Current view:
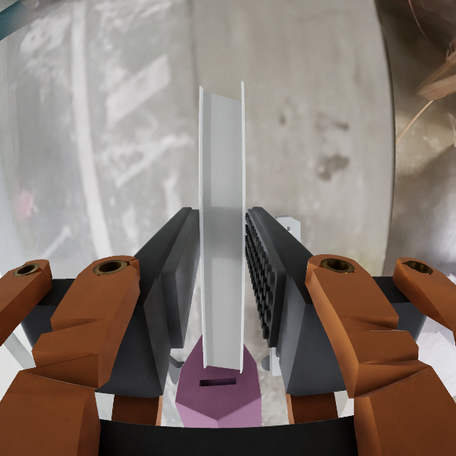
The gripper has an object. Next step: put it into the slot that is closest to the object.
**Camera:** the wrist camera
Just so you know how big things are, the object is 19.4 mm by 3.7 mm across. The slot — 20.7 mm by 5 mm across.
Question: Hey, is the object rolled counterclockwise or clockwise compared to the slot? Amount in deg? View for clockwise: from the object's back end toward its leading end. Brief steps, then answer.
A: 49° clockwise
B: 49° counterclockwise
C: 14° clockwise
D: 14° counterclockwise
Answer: Across its leading end, its midline runs from (205, 366) to (242, 371)
Matched to the slot, that would run from (204, 368) to (242, 368)
So it's rolled about 14° clockwise
=> C
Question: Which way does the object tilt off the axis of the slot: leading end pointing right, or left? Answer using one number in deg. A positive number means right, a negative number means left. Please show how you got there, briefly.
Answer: Leading end at (223, 368)
50 mm back along its center line: (222, 272)
If it were straight, that would be at (210, 280)
The difference has a component of 14.4 px right
At about 2.37 px/mm, that's 14.4 / 2.37 = 6.1 mm
Its back end leans asin(6.1 / 50) = 7° that way, so its leading end points left
=> -7
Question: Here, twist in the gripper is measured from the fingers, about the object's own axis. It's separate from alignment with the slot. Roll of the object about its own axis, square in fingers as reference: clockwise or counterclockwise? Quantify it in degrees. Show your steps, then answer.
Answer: Across its leading end, its midline runs from (205, 366) to (242, 371)
Square in the fingers, that would run from (204, 368) to (242, 368)
So it's rolled about 15° clockwise
=> clockwise, 15°
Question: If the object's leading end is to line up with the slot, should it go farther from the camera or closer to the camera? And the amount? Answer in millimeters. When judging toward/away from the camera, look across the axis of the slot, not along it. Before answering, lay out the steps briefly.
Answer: Leading end at (223, 368), slot at (217, 382)
Gap along the axis ≈ 15.6 mm
Pushed straight in, it lands at (226, 388)
Its miss has a component of 7.6 px closer to the camera
Scale that way ≈ 1.32 px/mm
Offset = 7.6 / 1.32 = 5.8 mm
=> farther, 5.8 mm
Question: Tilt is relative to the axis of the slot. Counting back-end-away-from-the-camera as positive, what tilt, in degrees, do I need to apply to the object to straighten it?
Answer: -10 degrees
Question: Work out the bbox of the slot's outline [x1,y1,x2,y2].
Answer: [199, 377, 236, 386]
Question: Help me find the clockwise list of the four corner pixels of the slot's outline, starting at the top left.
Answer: (199, 380), (235, 377), (236, 384), (199, 386)
